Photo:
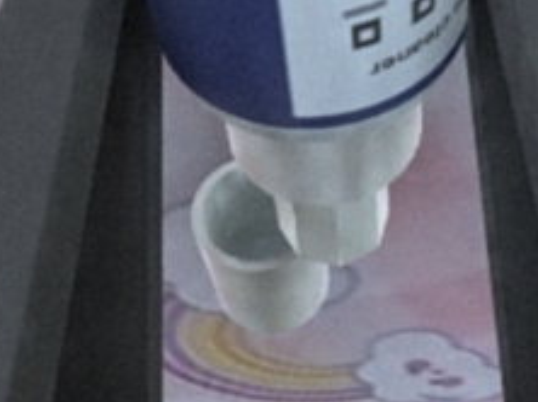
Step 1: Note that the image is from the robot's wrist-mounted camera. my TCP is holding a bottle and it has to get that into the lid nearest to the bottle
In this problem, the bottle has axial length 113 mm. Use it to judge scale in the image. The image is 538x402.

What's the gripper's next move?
Shift the bottle 9.7 mm left and 9.2 mm away from the camera. Then push it straight in.
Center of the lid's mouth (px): [258, 211]
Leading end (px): [334, 218]
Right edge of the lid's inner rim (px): [314, 202]
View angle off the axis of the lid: 30.2°
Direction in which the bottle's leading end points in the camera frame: [0.04, 0.58, 0.82]
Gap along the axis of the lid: 10.7 mm
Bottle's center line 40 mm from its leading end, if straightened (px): [312, 26]
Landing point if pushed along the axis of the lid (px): [338, 258]
